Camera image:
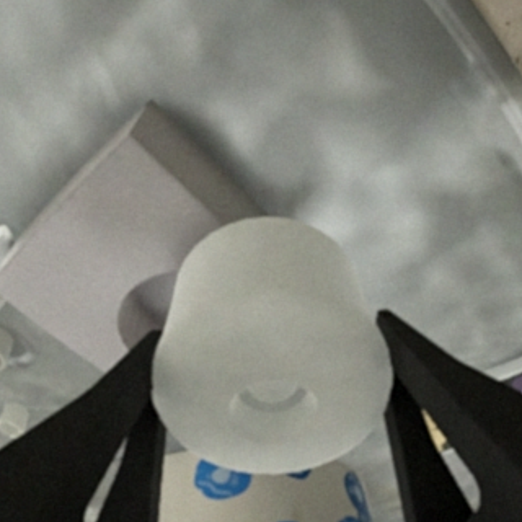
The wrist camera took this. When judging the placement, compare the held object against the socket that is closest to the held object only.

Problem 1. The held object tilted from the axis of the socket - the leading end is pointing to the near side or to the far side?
Far side
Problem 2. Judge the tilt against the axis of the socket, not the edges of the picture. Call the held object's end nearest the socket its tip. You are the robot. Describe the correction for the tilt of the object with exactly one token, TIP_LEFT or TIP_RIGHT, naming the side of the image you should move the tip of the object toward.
TIP_LEFT
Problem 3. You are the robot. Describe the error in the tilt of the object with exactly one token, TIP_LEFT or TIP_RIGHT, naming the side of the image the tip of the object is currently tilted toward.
TIP_RIGHT
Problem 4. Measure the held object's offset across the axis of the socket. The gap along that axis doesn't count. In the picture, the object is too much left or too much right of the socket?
Too much right
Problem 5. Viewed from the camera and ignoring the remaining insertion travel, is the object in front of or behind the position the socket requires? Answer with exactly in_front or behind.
in_front
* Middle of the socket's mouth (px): (194, 332)
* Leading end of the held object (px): (267, 302)
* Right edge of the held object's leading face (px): (357, 303)
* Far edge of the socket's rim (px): (197, 381)
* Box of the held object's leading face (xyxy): [175, 216, 358, 371]
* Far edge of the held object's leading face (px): (262, 371)
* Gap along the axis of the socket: 0.0152 m
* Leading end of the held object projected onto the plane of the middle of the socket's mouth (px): (264, 272)
